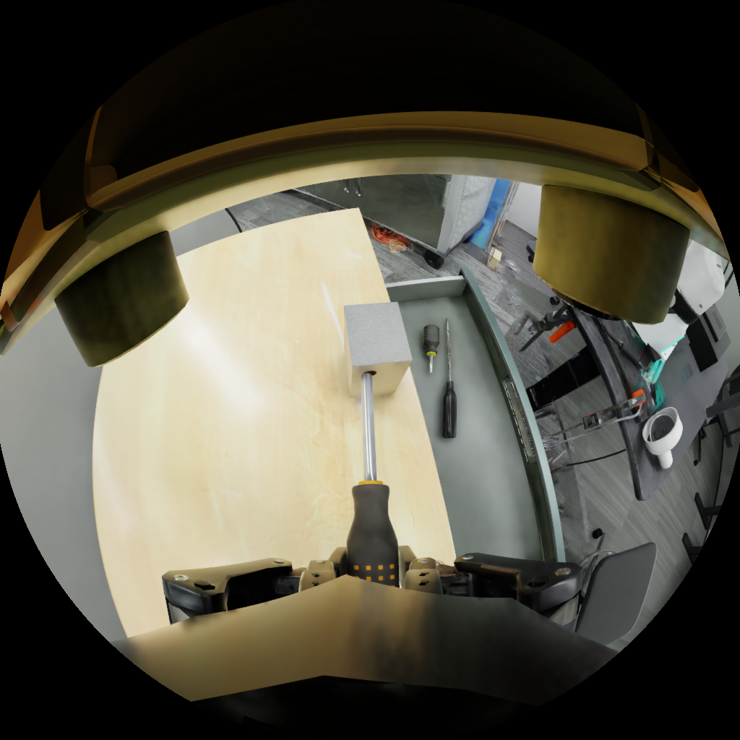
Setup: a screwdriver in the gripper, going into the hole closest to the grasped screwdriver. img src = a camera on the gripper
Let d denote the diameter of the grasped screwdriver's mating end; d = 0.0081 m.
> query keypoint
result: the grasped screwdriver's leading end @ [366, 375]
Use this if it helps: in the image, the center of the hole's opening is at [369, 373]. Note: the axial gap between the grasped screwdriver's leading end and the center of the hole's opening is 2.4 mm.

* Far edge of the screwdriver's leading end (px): [366, 378]
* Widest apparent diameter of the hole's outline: 14 px
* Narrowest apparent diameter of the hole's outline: 5 px
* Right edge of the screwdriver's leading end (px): [372, 375]
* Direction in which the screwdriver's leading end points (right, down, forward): [-0.03, -0.84, 0.54]
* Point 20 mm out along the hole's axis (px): [374, 399]
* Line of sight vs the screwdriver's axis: 58°
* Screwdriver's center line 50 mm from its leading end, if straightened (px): [377, 445]
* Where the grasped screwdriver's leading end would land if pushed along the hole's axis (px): [365, 372]
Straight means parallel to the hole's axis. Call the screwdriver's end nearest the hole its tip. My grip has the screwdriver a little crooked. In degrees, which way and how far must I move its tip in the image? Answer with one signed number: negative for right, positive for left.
6°
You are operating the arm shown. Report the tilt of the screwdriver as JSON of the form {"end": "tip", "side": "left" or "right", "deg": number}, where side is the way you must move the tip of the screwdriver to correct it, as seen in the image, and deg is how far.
{"end": "tip", "side": "left", "deg": 6}
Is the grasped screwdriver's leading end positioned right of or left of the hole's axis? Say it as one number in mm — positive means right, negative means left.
-3
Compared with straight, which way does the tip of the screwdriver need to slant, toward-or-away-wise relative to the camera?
Toward the camera
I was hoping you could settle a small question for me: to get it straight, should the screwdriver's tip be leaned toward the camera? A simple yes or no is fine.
Yes
